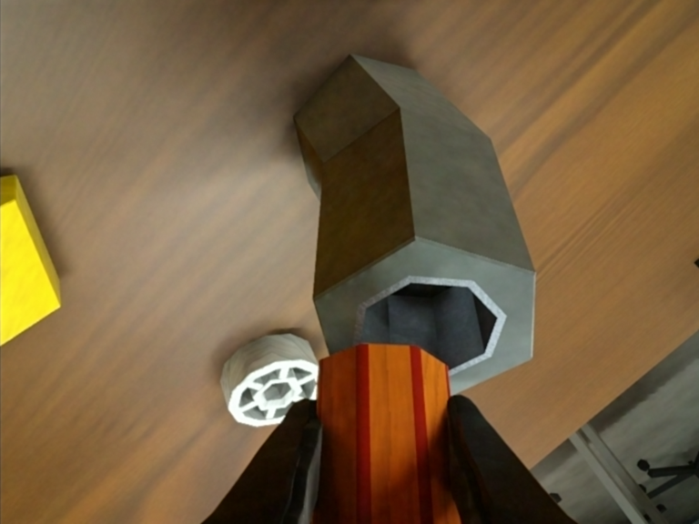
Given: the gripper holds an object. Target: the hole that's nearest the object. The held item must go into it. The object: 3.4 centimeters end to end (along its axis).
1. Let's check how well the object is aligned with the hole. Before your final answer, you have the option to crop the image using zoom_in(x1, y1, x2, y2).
zoom_in(170, 134, 560, 524)
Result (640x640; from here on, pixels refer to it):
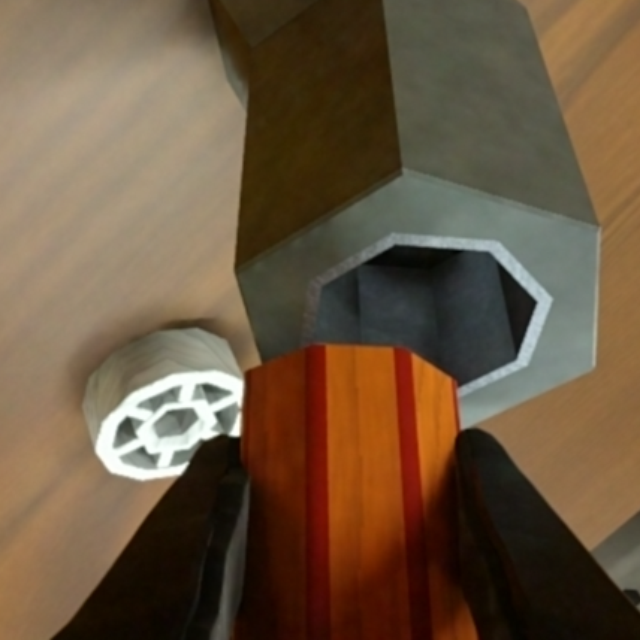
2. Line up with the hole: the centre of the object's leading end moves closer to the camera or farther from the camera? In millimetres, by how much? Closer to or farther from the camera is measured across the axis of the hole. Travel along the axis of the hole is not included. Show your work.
Leading end at (345, 393), hole at (422, 324)
Gap along the axis ≈ 7.4 mm
Pushed straight in, it lands at (343, 339)
Its miss has a component of 9.2 px farther from the camera
Scale that way ≈ 6.31 px/mm
Offset = 9.2 / 6.31 = 1.5 mm
So: 1.5 mm closer
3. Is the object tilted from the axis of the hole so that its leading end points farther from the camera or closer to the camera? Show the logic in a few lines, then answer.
If it were straight, the object would be seen about 51° from end-on
It's seen about 64° from end-on
Its tail end leans 64 - 51 = 13° farther from the camera, so its leading end points closer to the camera
So: closer
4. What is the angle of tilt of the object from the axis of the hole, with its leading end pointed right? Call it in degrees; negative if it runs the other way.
1
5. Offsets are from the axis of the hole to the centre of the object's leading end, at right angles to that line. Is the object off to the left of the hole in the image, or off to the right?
It's off to the left.
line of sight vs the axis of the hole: 48°
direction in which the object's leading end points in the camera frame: [0.00, -0.80, 0.59]
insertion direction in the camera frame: [0.01, -0.65, 0.76]
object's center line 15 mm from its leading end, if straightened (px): (349, 525)
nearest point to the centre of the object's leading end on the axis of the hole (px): (428, 379)
